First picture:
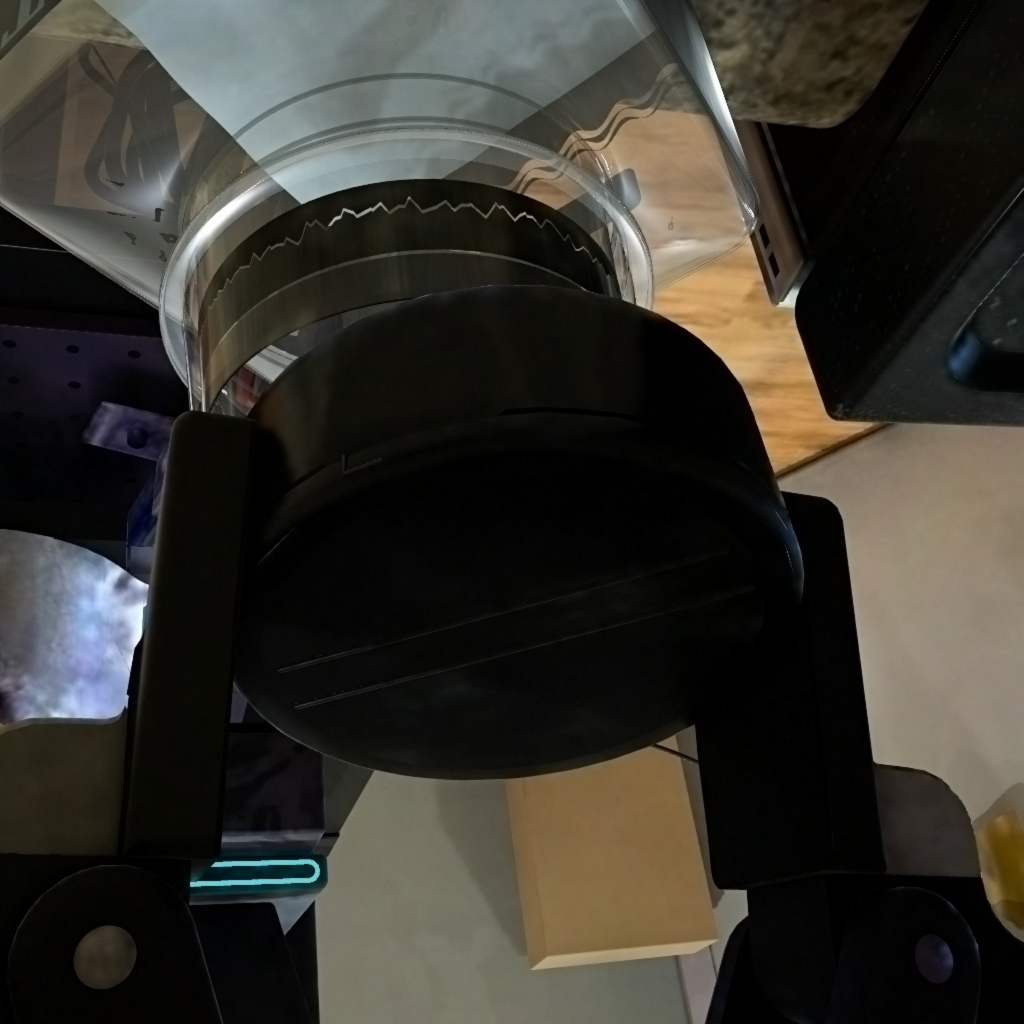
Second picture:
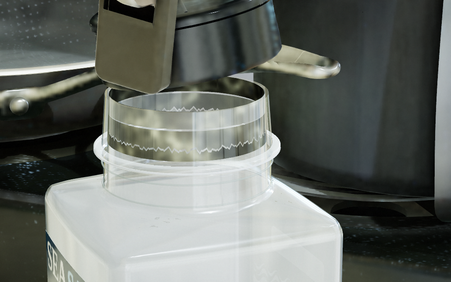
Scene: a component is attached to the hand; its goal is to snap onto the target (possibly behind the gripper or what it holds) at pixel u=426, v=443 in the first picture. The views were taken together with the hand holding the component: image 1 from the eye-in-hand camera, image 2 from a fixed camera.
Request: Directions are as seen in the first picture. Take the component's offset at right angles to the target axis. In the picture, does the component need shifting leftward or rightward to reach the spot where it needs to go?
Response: It needs shifting leftward.

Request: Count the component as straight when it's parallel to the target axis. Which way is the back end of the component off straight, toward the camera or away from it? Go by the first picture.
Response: Toward the camera, by 10°.
